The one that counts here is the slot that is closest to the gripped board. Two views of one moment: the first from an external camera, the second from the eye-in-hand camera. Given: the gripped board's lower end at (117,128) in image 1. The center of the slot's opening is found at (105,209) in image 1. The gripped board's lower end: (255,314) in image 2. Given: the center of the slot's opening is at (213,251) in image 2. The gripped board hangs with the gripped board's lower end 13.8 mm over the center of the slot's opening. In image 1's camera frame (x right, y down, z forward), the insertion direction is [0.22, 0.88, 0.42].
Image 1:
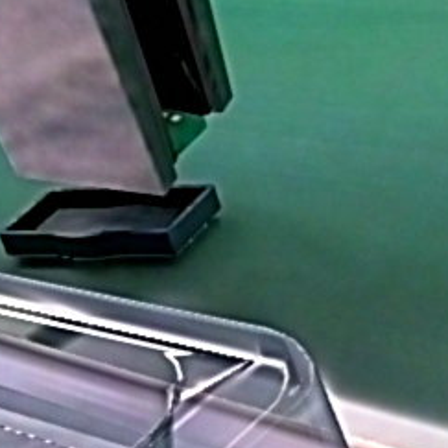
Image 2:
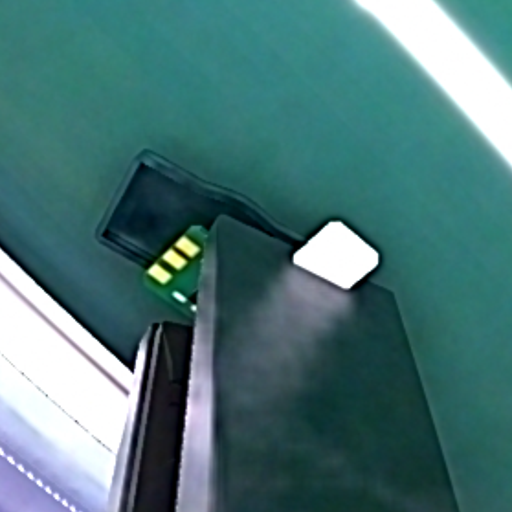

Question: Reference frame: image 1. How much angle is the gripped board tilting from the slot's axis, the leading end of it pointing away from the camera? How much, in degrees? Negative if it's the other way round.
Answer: 13
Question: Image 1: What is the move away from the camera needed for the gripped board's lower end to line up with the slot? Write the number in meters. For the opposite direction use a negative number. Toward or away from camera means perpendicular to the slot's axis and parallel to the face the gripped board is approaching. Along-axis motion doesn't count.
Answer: 0.005
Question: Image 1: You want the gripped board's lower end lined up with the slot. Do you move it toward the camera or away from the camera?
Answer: away
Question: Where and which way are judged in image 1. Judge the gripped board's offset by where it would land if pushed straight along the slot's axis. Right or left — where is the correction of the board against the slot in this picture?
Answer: Left
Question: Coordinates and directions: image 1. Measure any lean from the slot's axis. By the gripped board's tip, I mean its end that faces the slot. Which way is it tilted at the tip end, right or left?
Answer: right
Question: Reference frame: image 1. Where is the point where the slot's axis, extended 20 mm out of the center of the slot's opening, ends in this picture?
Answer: (63,93)
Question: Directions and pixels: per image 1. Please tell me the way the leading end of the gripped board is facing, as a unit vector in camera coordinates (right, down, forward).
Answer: [0.21, 0.75, 0.63]
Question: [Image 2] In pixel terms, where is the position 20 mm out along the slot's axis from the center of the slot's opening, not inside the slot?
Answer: (197,306)
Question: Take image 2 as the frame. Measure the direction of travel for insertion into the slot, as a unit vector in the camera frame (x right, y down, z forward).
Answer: [0.07, -0.22, 0.97]
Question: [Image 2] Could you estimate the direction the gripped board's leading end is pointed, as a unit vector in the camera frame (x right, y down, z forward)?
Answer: [0.09, -0.45, 0.89]
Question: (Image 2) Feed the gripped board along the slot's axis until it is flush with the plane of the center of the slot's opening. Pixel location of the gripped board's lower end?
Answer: (259,276)
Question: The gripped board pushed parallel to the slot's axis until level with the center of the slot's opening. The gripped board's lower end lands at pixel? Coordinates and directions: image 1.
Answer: (144,208)
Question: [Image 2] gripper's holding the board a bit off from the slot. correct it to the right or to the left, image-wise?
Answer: to the left
